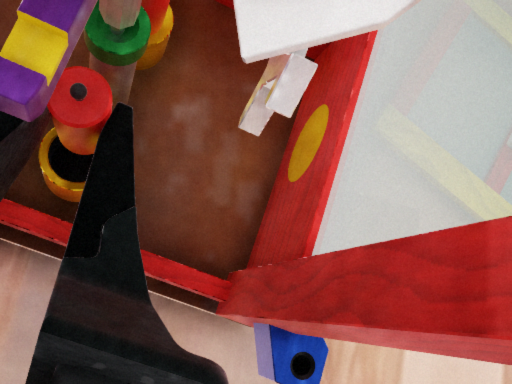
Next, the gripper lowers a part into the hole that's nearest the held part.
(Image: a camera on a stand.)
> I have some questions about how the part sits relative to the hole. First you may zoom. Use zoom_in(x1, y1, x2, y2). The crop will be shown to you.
zoom_in(0, 40, 190, 230)
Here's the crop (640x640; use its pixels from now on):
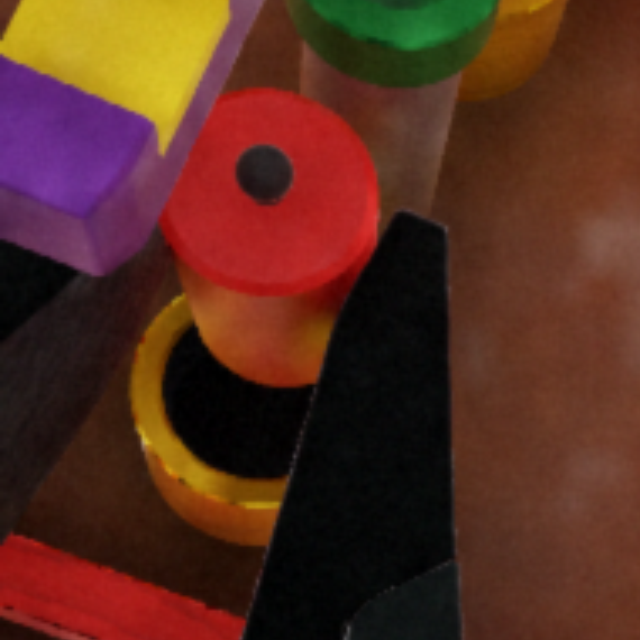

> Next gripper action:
Swing the part's top 2 degrees right and 4 degrees farther from the camera, pivoting on its lower end. Shift the part 2 mm left and 6 mm closer to the camera. Then push it straight in.
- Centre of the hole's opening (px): (259, 388)
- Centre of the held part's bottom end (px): (284, 304)
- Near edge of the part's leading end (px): (285, 388)
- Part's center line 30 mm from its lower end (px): (268, 197)
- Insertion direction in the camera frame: [-0.30, 0.19, 0.93]
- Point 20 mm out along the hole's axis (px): (257, 317)

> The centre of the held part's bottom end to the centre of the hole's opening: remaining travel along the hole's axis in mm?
Hard to tell from nearly end-on: roughly 0 to 15 mm. A side view would help.
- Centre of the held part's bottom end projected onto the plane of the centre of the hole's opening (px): (284, 315)
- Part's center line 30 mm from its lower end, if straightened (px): (287, 168)
